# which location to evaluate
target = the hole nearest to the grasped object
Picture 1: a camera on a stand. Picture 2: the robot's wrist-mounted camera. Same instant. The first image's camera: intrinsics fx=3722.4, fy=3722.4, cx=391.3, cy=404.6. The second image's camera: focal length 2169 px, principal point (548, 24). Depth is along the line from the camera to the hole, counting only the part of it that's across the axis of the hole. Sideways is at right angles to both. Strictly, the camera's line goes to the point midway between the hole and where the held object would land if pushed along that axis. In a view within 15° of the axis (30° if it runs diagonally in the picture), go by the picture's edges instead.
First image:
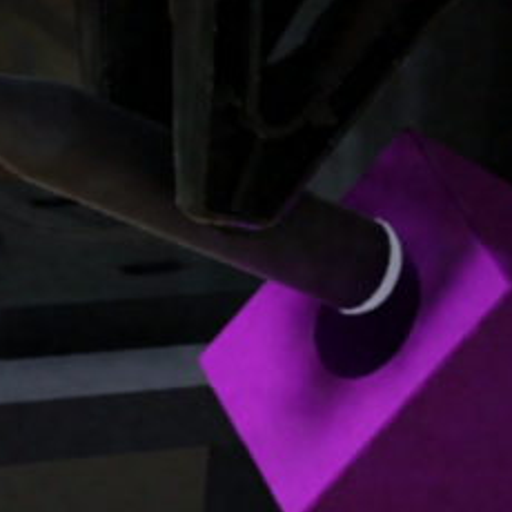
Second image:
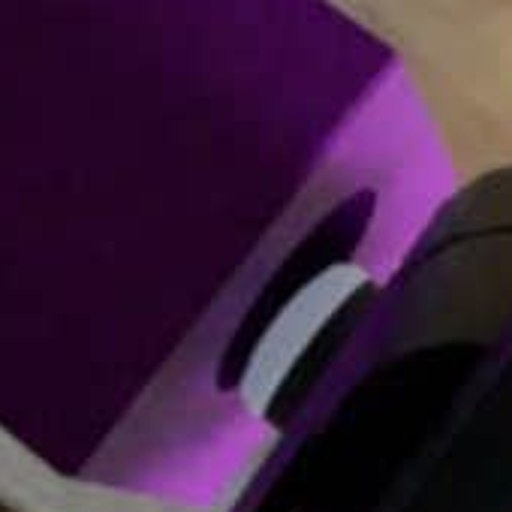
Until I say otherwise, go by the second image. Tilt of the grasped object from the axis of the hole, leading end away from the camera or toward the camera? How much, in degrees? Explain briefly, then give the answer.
Leading end at (279, 319)
10 mm back along its center line: (388, 402)
If it were straight, that would be at (387, 402)
The difference has a component of 1.5 px away from the camera
At about 2.15 px/mm, that's 1.5 / 2.15 = 0.7 mm
Its tail end leans asin(0.7 / 10) = 4° that way, so its leading end points toward the camera
Answer: toward, 4°
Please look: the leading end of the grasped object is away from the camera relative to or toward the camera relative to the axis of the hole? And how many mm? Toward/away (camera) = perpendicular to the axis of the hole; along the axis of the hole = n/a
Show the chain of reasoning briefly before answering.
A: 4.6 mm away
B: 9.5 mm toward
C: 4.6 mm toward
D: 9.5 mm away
The second image: leading end at (279, 319), hole at (297, 290)
The first image: leading end at (375, 272), hole at (367, 312)
Let g be the gap along the axis, d the offset away from the second image's camera, and s the offset downward in the second image
s ≈ 2.5 mm
In the second image it looks 0.3 mm out along the axis: 0.98 g + 0.22 d = 0.3
In the first image it looks -5.2 mm across the axis (down is positive): 0.93 d - 0.37 s = -5.2
Solving: g = 1.3 mm, d = -4.6 mm
Answer: C
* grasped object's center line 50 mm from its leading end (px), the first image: (90, 150)
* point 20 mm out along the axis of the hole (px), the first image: (263, 258)
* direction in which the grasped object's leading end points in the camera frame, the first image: [0.70, 0.28, 0.66]
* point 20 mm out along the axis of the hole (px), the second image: (508, 451)
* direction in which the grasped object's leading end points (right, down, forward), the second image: [-0.80, -0.59, 0.13]
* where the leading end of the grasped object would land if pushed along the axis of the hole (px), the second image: (266, 308)
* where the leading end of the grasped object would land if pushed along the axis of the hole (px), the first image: (382, 275)
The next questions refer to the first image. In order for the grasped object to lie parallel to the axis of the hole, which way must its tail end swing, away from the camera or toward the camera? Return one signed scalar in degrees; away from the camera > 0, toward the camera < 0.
-1
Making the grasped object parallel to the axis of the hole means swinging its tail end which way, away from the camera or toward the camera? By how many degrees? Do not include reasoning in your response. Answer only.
toward, 1°
